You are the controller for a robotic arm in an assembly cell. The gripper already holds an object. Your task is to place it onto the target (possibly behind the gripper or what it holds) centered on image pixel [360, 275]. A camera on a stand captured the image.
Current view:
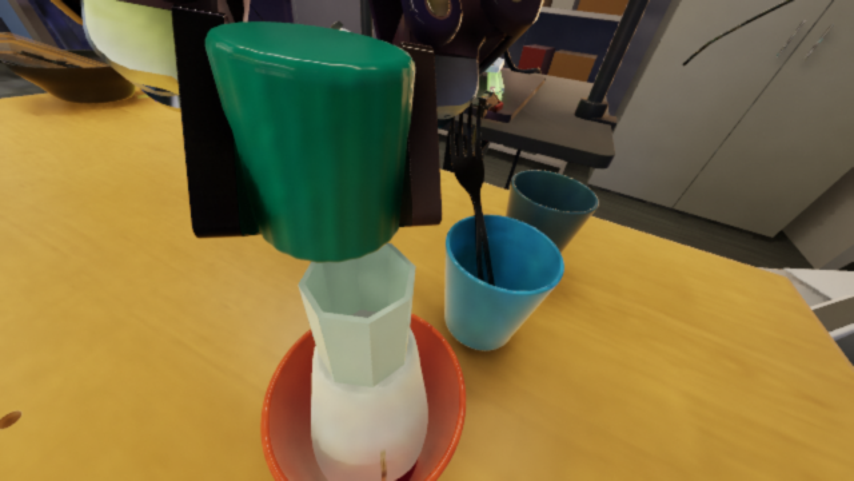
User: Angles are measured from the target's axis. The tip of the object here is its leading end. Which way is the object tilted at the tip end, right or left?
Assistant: Left
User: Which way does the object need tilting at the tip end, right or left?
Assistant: Right
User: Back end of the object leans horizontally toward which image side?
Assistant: Right
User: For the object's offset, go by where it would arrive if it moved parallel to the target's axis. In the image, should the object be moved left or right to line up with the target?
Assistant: Right
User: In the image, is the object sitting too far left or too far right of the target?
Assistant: Left
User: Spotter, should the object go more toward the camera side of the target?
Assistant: Yes
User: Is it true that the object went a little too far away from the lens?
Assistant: Yes
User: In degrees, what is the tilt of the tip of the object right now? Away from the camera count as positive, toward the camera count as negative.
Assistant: +3°
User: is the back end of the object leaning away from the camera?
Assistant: no
